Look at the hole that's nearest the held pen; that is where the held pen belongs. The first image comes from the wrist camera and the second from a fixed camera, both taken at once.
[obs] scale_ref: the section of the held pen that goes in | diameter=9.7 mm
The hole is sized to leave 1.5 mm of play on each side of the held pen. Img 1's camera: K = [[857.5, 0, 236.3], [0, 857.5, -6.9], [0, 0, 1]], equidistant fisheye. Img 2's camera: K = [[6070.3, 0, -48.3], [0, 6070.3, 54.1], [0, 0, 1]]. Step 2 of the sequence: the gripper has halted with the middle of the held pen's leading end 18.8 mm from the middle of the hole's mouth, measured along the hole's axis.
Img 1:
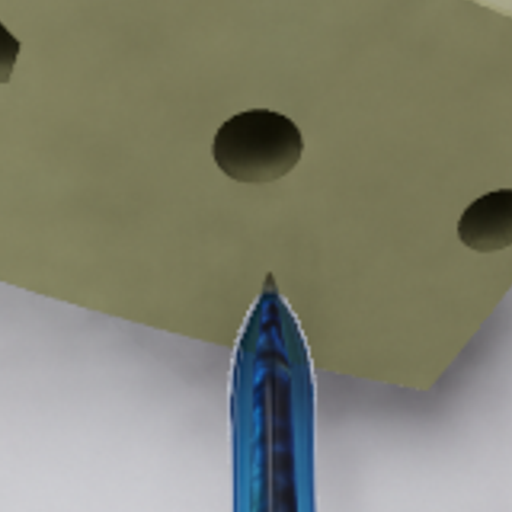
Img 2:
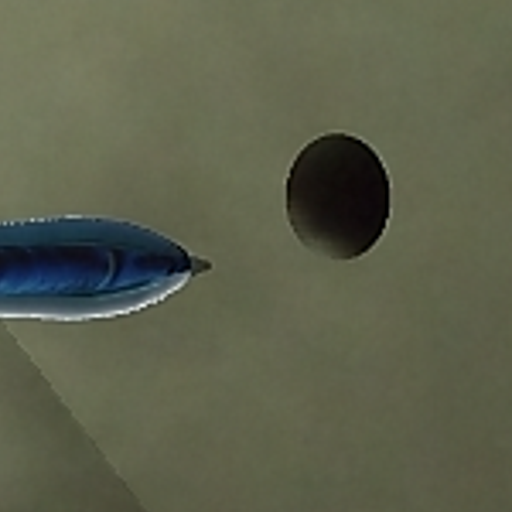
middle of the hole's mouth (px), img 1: (257, 147)
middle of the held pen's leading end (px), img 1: (269, 273)
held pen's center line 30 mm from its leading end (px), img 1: (273, 468)
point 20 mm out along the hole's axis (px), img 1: (267, 239)
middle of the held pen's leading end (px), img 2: (210, 265)
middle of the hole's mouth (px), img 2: (337, 197)
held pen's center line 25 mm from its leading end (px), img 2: (44, 268)
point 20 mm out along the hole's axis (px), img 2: (221, 200)
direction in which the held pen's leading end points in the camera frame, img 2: [0.66, 0.01, 0.75]
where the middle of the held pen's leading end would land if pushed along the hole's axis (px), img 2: (320, 261)
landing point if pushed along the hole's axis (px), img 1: (260, 185)

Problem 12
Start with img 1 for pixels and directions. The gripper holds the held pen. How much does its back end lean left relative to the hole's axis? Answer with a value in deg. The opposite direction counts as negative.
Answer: +3

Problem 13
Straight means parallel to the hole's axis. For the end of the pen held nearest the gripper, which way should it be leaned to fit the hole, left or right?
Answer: right

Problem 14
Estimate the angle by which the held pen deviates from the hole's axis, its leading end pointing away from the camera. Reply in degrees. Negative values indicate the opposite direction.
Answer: 0

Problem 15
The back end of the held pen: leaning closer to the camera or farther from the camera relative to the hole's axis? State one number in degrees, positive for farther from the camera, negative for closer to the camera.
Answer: 0

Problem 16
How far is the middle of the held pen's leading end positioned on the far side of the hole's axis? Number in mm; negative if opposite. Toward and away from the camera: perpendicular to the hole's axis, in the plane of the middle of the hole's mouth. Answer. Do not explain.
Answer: +6.8

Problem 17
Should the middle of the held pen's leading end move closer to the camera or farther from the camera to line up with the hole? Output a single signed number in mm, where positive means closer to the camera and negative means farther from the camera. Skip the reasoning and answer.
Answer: +6.8

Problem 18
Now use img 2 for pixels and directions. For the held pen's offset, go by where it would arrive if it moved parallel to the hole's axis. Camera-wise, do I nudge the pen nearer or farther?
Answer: nearer

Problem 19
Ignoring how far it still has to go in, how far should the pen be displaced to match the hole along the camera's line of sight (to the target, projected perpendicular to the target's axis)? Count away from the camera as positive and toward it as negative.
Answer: -2.4 mm
